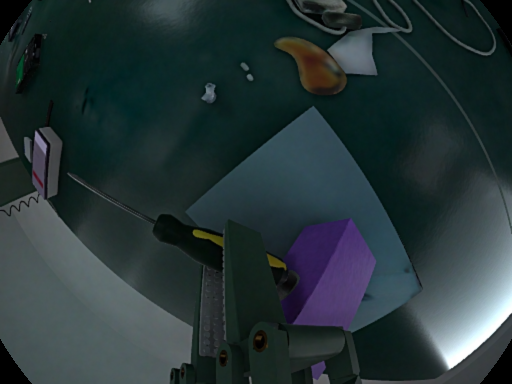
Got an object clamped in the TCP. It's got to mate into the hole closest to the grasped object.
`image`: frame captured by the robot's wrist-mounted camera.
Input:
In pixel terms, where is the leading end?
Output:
[283, 275]
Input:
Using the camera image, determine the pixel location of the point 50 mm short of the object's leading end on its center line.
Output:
[221, 252]
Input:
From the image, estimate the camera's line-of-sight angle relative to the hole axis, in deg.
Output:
56°
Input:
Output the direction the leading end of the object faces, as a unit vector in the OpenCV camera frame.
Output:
[0.81, 0.46, 0.36]
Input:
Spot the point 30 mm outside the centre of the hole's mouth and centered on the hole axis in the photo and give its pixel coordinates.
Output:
[255, 260]
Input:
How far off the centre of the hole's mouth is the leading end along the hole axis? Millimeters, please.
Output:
7.6 mm
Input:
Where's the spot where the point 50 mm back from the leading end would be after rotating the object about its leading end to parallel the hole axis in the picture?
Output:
[237, 225]
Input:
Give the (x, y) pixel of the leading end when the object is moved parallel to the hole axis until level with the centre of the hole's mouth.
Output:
[289, 281]
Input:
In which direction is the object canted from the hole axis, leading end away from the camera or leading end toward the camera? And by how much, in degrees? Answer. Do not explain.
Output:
away, 9°
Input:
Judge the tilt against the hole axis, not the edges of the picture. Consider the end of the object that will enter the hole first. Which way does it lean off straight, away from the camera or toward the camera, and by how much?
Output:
Away from the camera, 9°
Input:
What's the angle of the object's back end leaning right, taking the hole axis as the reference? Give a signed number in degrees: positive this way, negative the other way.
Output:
-22
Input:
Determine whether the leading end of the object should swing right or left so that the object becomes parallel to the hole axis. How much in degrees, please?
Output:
left, 22°
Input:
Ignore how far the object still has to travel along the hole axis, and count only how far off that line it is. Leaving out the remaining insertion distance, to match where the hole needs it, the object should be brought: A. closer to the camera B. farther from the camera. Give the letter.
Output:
B
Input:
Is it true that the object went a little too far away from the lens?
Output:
No
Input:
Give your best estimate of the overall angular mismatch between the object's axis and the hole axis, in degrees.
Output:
24°
